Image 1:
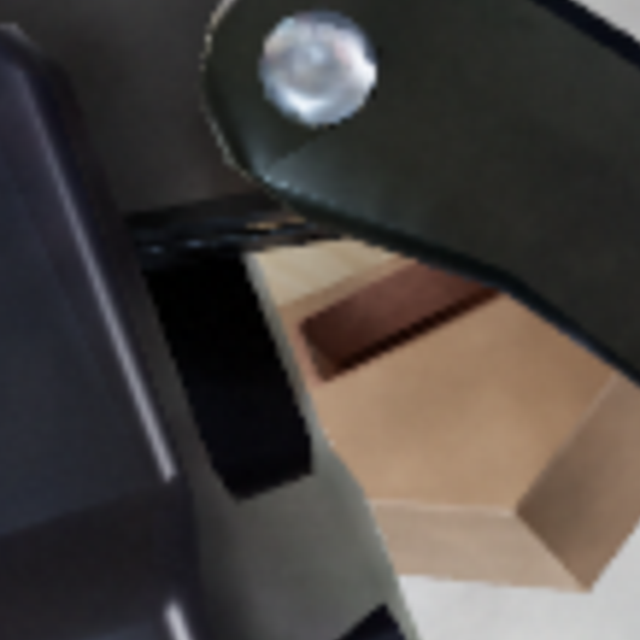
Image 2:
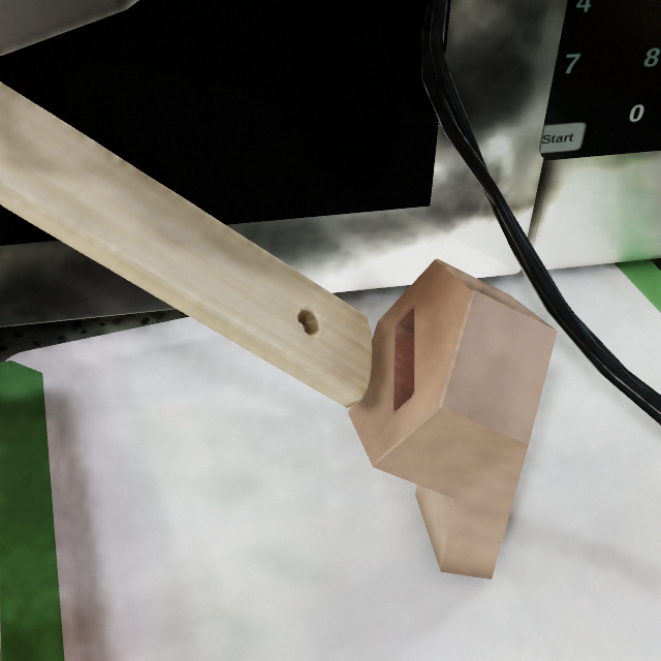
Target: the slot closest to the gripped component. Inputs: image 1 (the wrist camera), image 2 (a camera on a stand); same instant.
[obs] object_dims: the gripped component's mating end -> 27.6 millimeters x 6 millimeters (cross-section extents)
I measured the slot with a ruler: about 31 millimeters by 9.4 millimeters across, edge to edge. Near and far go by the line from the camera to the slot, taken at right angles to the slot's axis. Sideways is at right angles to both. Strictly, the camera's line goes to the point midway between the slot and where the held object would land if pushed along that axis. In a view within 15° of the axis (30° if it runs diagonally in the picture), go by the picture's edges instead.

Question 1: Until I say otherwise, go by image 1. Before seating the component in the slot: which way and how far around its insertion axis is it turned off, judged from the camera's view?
clockwise 5°
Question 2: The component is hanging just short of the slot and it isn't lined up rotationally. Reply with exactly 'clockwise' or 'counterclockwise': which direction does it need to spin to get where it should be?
counterclockwise
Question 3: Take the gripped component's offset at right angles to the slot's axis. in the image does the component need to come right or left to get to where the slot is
right
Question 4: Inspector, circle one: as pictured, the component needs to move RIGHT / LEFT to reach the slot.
Right
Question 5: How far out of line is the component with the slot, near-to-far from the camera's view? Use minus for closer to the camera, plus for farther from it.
+4.8 mm
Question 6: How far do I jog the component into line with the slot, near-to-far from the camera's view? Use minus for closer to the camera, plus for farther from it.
-4.8 mm
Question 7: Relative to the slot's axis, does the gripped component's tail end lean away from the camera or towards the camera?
towards
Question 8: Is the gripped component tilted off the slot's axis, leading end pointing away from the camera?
yes
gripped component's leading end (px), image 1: (345,255)
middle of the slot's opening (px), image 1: (420,297)
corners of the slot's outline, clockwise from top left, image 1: (297,323), (521,208), (552,269), (320,385)
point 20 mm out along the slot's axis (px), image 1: (356,220)
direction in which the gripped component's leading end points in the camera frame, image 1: [0.51, 0.34, 0.79]
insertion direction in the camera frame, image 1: [0.52, 0.54, 0.66]
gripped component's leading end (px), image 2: (365,365)
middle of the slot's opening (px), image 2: (404,358)
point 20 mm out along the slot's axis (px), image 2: (339,328)
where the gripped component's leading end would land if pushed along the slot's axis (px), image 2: (396,379)
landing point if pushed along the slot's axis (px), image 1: (376,290)
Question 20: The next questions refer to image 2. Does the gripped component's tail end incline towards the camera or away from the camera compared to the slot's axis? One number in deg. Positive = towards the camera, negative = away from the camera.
12
